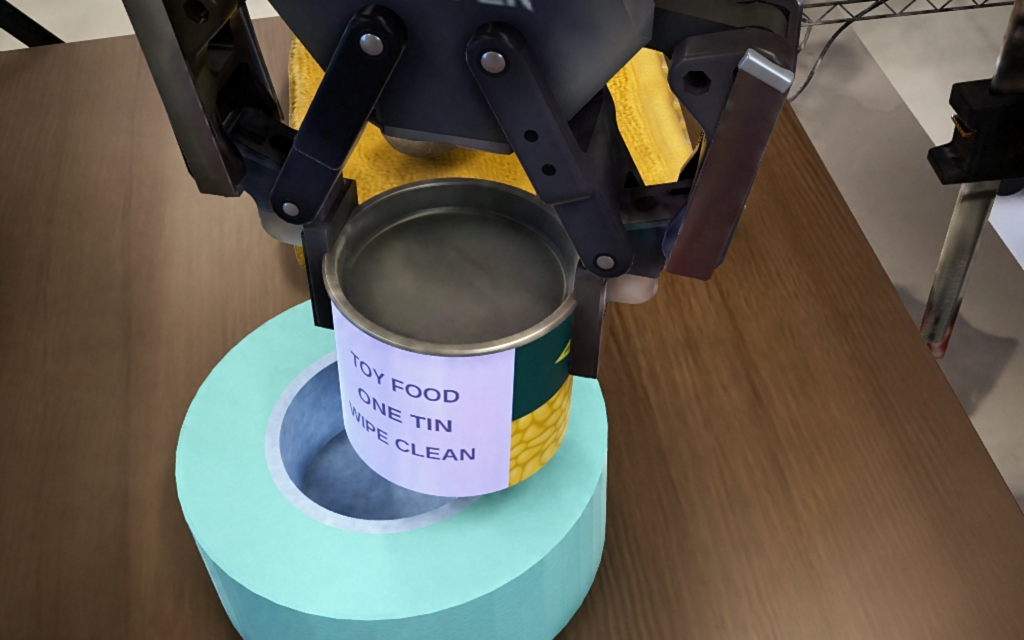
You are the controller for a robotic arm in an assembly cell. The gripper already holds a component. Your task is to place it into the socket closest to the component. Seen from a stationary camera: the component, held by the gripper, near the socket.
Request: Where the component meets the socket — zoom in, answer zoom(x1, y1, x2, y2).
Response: zoom(200, 70, 770, 640)
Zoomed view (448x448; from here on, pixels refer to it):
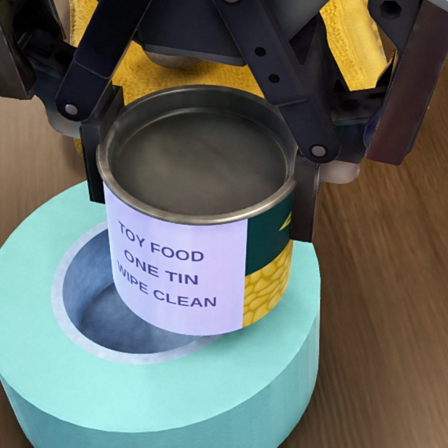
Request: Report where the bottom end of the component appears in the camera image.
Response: (201, 265)
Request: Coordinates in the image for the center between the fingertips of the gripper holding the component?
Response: (206, 213)
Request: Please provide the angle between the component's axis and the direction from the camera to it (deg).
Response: 41
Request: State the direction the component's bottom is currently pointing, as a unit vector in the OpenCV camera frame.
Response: [-0.03, 0.72, 0.70]
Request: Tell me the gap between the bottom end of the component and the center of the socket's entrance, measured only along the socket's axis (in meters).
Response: 0.020
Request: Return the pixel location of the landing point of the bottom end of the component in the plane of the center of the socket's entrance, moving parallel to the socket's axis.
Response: (206, 299)
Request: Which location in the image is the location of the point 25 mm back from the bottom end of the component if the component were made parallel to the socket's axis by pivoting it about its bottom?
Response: (196, 218)
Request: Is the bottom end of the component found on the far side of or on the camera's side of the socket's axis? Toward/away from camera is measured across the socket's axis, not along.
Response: camera's side
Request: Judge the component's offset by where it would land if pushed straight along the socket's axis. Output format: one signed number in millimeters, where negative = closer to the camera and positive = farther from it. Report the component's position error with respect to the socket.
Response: -14
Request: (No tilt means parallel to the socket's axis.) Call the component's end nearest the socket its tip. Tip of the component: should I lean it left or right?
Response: Right.
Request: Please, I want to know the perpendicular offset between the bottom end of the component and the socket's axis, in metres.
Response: 0.024
